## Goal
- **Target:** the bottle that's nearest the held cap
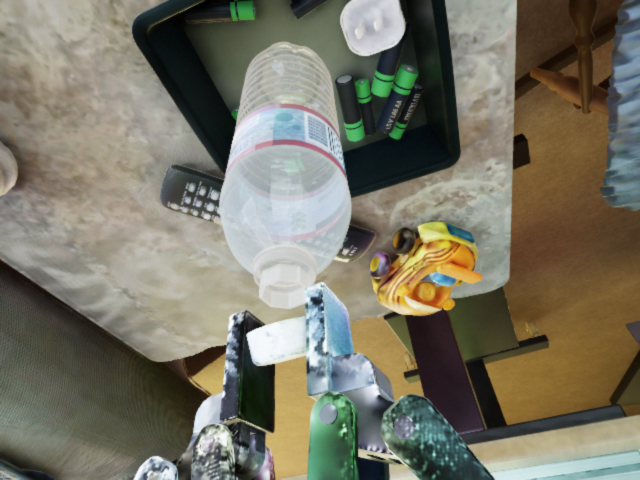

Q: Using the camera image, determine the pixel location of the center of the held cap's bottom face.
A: (285, 325)
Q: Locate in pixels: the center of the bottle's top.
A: (284, 294)
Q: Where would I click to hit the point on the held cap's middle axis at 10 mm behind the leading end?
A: (291, 354)
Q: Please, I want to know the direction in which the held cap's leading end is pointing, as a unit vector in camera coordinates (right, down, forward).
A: [-0.25, -0.92, 0.31]
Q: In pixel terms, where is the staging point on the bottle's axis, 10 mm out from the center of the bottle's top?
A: (284, 315)
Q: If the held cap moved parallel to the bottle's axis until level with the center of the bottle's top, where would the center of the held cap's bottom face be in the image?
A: (285, 274)
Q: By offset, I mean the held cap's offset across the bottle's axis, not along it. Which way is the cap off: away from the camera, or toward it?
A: toward
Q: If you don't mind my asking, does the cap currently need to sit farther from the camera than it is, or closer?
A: farther
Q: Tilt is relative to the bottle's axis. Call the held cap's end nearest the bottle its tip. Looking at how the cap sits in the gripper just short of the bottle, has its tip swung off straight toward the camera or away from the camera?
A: Its tip has swung 24° toward the camera.
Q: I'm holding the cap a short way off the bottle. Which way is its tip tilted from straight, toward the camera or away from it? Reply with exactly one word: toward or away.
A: toward
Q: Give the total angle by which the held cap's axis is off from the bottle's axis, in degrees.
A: 27
